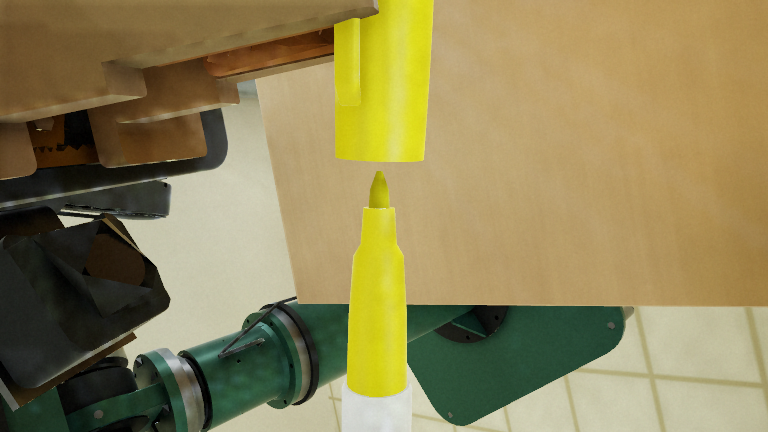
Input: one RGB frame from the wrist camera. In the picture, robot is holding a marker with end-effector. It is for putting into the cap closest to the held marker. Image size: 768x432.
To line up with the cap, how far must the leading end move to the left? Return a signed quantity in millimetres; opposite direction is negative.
0.1
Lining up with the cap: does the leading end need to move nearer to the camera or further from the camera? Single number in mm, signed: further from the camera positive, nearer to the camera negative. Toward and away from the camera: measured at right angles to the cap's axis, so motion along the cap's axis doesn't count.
-6.1
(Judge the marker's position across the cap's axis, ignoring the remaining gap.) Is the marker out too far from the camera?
Yes
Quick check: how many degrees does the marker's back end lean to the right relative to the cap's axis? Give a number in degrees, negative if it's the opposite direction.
1.1
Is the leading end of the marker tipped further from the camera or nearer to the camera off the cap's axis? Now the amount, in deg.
further, 5.2 degrees
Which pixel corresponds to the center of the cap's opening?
(379, 158)
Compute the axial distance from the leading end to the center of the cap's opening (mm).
2.5 mm
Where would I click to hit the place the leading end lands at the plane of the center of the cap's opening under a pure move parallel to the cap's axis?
(380, 155)
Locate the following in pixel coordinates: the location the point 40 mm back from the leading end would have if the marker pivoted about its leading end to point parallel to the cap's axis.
(372, 393)
